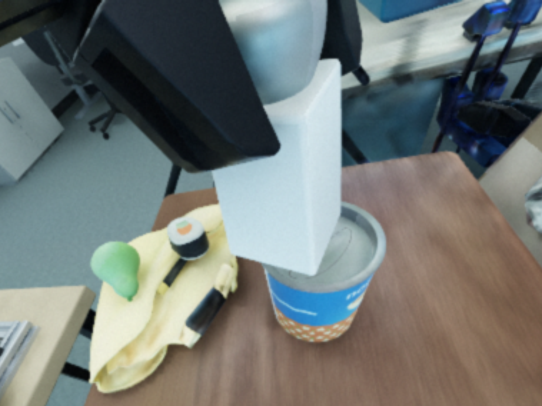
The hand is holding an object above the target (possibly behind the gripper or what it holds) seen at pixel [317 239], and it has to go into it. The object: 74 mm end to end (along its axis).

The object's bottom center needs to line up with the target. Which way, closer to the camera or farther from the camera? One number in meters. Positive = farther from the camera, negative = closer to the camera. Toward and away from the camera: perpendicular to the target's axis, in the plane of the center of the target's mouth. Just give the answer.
0.0220

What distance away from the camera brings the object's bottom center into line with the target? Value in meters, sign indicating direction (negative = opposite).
0.0220

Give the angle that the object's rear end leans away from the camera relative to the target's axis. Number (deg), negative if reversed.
-0.5

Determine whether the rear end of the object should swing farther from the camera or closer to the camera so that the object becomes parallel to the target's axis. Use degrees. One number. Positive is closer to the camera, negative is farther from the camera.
-0.5

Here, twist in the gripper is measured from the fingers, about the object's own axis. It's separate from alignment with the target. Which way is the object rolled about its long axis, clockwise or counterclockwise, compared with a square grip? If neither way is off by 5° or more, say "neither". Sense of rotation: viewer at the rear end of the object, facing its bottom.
counterclockwise

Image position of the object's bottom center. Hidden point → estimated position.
(285, 234)

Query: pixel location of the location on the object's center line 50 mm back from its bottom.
(271, 107)

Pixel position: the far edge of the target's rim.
(314, 203)

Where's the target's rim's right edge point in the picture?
(376, 235)

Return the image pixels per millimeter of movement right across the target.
1.9

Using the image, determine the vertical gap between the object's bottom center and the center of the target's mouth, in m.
0.0295 m

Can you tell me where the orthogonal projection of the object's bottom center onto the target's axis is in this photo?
(318, 196)

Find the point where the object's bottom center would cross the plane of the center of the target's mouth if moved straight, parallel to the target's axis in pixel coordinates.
(289, 273)
